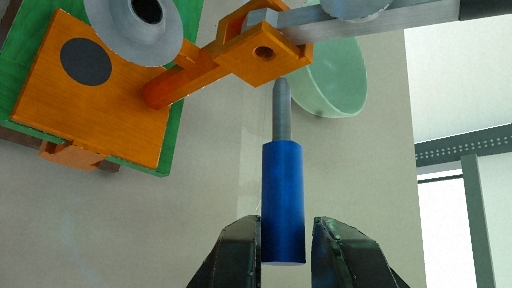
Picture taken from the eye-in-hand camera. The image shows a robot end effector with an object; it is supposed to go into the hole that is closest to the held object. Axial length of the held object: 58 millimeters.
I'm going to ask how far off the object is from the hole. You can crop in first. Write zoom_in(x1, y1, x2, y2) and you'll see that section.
zoom_in(170, 0, 350, 180)
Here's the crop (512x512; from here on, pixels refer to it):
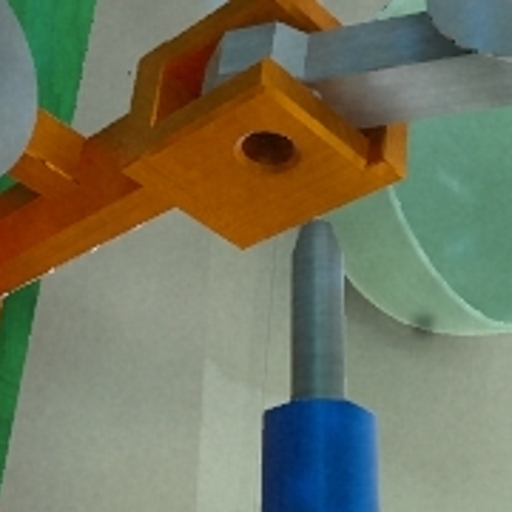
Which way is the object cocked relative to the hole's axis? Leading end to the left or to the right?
left
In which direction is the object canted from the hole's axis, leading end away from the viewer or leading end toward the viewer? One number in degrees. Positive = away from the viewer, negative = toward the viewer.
0
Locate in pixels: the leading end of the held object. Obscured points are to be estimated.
(317, 226)
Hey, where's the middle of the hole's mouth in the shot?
(267, 152)
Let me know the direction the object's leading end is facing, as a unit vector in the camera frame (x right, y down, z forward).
[0.02, -0.92, 0.39]
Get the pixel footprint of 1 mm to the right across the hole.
8.2
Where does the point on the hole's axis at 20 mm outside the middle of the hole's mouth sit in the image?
(250, 297)
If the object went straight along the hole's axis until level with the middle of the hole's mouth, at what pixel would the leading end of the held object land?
(324, 155)
